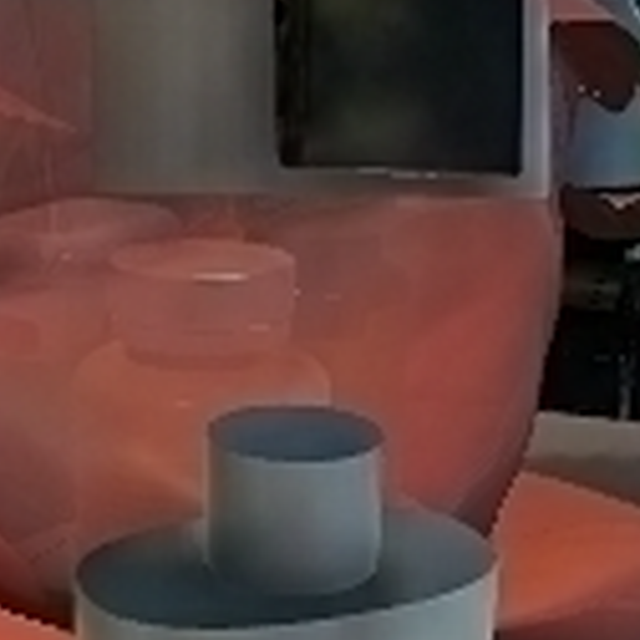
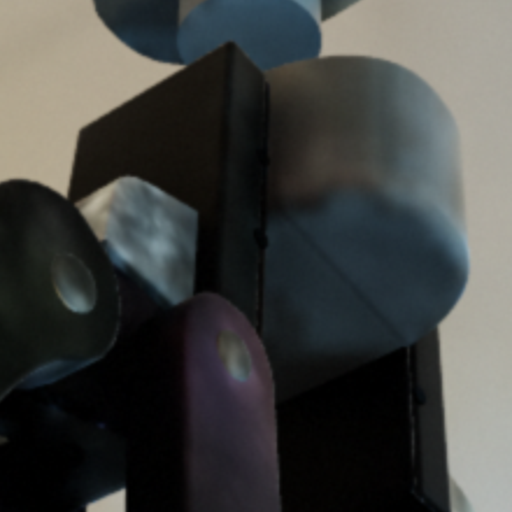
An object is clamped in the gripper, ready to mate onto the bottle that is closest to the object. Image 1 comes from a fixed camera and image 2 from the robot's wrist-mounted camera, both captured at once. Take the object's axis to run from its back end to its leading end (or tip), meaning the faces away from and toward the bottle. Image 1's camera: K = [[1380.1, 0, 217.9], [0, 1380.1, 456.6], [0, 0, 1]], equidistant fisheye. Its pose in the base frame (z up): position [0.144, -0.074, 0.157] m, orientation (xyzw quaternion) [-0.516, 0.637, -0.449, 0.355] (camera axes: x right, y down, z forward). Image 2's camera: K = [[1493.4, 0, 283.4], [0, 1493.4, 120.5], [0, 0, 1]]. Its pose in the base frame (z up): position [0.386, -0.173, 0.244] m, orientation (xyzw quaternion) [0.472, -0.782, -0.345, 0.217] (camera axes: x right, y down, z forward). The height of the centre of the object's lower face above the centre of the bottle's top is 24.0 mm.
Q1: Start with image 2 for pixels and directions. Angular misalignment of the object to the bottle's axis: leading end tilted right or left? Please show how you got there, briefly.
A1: Leading end at (268, 182)
10 mm back along its center line: (263, 244)
If it were straight, that would be at (268, 253)
The difference has a component of 4.7 px left
At about 9.25 px/mm, that's 4.7 / 9.25 = 0.5 mm
Its back end leans asin(0.5 / 10) = 3° that way, so its leading end points right
=> right
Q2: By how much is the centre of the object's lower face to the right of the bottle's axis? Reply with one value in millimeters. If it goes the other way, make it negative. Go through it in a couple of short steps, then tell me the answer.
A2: Leading end at (268, 182), bottle at (249, 43)
Gap along the axis ≈ 24.0 mm
Pushed straight on, it lands at (266, 32)
Its miss has a component of 17.1 px right
Scale that way ≈ 8.06 px/mm
Offset = 17.1 / 8.06 = 2.1 mm
=> 2.1
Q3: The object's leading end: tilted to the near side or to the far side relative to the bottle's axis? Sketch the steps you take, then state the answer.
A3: If it were straight, the object would be seen about 50° from end-on
It's seen about 42° from end-on
Its back end leans 50 - 42 = 8° to the near side, so its leading end points to the far side
=> far side
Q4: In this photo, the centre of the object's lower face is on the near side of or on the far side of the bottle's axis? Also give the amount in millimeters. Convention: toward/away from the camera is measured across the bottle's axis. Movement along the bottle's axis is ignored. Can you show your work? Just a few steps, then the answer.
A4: Image 2: leading end at (268, 182), bottle at (249, 43)
Image 1: leading end at (327, 193), bottle at (295, 431)
Let g be the gap along the axis, d the offset away from image 2's camera, and s the offset to the right in image 2
s ≈ 2.1 mm
In image 2 it looks 15.6 mm out along the axis: 0.71 g + 0.71 d - 0.01 s = 15.6
In image 1 it looks 23.2 mm out along the axis: 0.95 g - 0.32 d - 0.07 s = 23.2
Solving: g = 23.9 mm, d = -1.9 mm
=> near side, 1.9 mm
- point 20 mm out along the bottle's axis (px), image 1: (300, 235)
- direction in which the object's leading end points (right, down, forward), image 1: [0.00, 0.98, 0.20]
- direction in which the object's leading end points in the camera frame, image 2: [0.04, -0.64, 0.77]
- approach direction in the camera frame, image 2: [-0.01, -0.74, 0.67]
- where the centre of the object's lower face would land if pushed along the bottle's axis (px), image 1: (319, 427)
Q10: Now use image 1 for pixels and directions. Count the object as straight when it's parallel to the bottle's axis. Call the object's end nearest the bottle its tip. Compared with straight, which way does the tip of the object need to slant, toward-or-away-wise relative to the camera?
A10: Away from the camera
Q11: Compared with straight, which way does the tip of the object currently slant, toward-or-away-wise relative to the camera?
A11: Toward the camera
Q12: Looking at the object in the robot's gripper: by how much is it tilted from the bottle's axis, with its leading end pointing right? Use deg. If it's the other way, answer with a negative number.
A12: 1
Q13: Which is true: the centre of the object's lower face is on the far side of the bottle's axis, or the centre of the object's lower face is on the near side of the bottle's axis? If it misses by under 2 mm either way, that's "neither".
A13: neither
